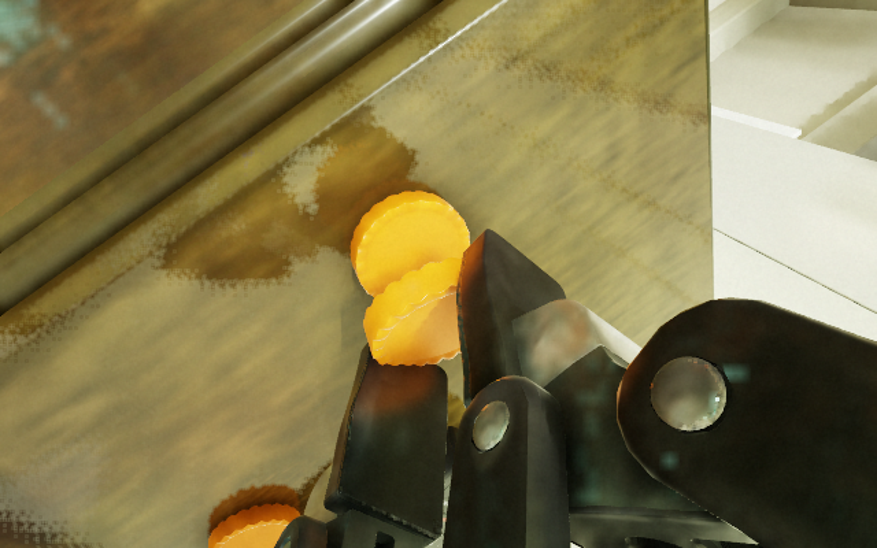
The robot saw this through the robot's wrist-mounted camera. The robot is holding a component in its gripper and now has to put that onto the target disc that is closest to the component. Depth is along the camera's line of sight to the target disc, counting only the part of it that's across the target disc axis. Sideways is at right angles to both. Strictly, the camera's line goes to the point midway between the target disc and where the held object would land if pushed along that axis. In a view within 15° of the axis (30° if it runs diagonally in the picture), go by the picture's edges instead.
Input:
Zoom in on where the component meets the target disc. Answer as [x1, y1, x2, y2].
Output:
[220, 110, 510, 400]
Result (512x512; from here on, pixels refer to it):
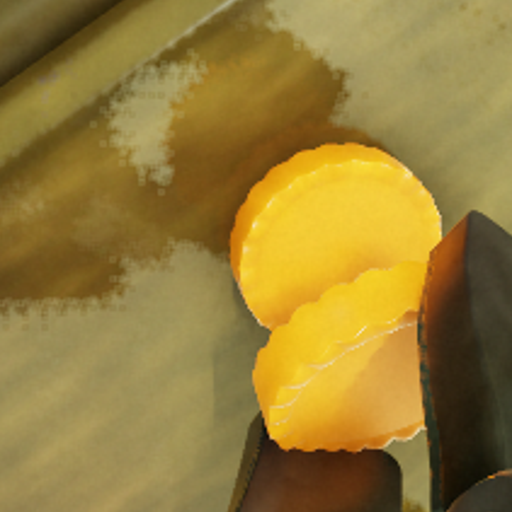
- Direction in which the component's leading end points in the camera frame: [-0.35, -0.77, 0.53]
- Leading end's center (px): x=380, y=342

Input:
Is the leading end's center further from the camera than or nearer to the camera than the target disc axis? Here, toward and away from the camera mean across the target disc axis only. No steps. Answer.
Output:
Nearer

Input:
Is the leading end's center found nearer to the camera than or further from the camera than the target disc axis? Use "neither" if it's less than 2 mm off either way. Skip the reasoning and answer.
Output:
Nearer
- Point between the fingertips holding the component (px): x=413, y=363

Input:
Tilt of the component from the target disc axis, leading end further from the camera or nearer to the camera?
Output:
Nearer
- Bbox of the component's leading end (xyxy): [251, 255, 500, 411]
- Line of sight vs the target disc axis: 36.8°

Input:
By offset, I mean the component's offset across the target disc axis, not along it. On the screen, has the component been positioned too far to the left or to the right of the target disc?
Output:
It has been positioned too far to the left.

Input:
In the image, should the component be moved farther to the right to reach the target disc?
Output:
Yes
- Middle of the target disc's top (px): x=345, y=260
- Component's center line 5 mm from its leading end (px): x=395, y=376
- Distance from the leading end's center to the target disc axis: 4.6 mm
